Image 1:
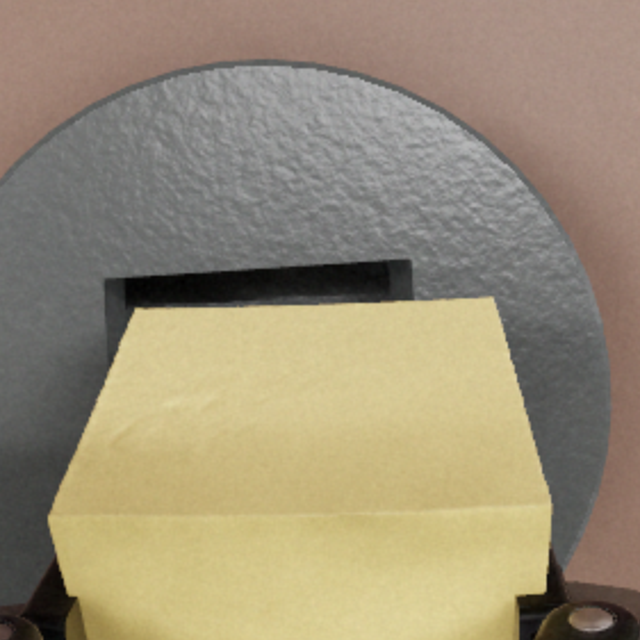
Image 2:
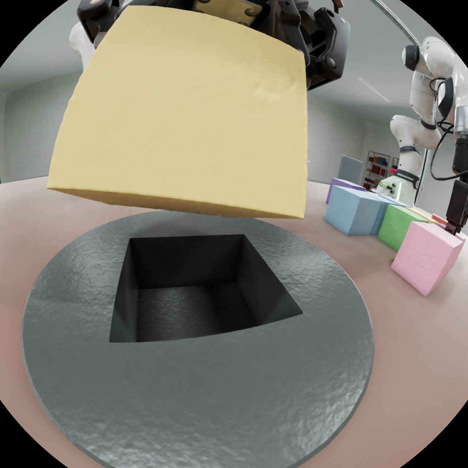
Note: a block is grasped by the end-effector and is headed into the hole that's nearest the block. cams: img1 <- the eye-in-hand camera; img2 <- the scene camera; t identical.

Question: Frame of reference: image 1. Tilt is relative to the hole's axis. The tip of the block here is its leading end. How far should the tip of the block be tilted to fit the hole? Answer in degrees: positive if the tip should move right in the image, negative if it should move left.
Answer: -6°
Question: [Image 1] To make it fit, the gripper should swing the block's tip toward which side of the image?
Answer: Left
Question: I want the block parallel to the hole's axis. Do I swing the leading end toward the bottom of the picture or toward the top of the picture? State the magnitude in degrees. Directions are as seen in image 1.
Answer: Down, 23°
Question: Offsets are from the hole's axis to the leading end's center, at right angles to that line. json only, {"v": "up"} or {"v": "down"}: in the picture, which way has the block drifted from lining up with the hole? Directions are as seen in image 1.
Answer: {"v": "down"}
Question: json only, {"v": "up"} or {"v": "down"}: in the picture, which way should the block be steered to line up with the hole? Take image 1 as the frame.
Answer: {"v": "up"}
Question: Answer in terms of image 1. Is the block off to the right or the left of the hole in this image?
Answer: The right
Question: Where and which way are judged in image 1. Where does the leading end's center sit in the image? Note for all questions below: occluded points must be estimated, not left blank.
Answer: [321, 449]
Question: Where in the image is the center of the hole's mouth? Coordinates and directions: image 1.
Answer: [266, 418]
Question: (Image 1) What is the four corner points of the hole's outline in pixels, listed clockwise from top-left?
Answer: [101, 277], [411, 258], [427, 548], [126, 569]
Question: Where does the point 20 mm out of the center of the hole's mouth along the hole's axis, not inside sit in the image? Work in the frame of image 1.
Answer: [268, 436]
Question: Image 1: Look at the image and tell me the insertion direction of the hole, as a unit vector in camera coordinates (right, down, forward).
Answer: [-0.08, 0.06, 0.99]
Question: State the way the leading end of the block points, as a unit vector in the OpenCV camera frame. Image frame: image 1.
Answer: [0.03, -0.33, 0.94]
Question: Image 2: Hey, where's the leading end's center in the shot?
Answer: [173, 208]
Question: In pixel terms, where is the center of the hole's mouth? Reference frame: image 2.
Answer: [197, 271]
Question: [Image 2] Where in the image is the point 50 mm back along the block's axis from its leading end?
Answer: [196, 88]
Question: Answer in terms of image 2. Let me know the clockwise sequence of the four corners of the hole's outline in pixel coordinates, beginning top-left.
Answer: [129, 238], [243, 234], [304, 313], [108, 342]
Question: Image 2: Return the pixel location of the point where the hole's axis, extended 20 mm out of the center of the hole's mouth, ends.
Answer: [199, 227]
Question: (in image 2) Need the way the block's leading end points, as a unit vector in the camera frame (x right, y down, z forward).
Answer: [-0.11, 0.99, 0.04]
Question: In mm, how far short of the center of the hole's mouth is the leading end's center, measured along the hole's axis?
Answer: 27 mm
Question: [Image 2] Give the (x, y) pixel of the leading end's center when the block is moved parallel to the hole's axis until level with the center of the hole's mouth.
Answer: [174, 270]
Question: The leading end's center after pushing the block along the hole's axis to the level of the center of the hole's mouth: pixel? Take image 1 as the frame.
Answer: [312, 424]
